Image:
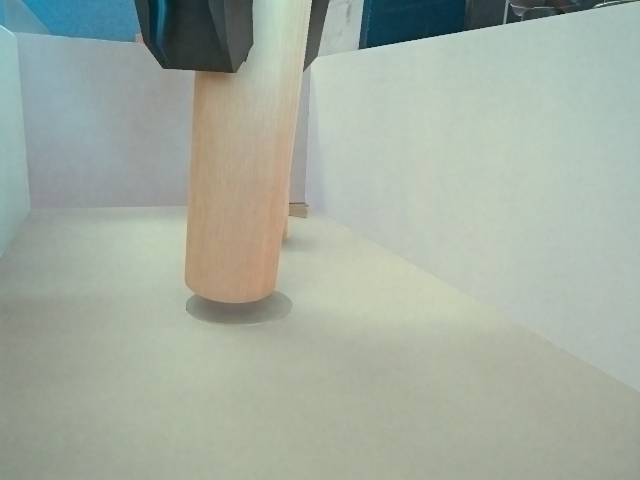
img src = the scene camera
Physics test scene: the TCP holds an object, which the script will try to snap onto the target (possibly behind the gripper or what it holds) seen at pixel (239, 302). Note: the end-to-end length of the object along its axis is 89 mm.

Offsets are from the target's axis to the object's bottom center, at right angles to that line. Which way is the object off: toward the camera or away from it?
Away from the camera, 2.1 mm.

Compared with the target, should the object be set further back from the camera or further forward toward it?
Further forward

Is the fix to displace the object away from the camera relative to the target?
No

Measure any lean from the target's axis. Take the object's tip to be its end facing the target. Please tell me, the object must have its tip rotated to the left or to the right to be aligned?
To the right.

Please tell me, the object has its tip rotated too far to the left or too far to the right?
Too far to the left.

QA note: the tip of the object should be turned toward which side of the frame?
Right

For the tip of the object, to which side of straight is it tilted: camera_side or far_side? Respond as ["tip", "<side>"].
["tip", "far_side"]

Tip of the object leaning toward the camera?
No

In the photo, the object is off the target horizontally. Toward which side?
The left side

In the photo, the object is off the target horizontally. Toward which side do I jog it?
The right side

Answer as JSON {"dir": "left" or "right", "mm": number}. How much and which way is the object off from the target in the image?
{"dir": "left", "mm": 3.0}
